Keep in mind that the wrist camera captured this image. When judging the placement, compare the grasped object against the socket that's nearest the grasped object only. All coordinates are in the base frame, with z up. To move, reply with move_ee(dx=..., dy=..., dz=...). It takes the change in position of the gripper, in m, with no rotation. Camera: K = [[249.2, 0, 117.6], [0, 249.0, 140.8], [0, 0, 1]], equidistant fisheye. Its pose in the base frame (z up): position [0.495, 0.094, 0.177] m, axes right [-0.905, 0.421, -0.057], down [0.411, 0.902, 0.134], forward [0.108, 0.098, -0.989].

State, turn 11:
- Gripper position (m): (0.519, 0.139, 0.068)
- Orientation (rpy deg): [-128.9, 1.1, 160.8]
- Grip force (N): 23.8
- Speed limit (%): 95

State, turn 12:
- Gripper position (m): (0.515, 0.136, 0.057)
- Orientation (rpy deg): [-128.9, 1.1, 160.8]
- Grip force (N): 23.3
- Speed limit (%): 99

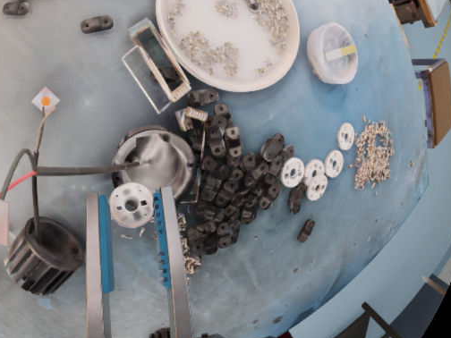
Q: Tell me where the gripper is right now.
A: (0.515, 0.136, 0.057)
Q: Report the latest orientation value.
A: [-128.9, 1.1, 160.8]
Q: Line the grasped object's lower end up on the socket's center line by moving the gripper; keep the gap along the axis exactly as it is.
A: move_ee(dx=-0.019, dy=-0.009, dz=0.000)
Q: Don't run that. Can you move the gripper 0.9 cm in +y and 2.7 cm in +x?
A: move_ee(dx=0.027, dy=0.009, dz=0.000)
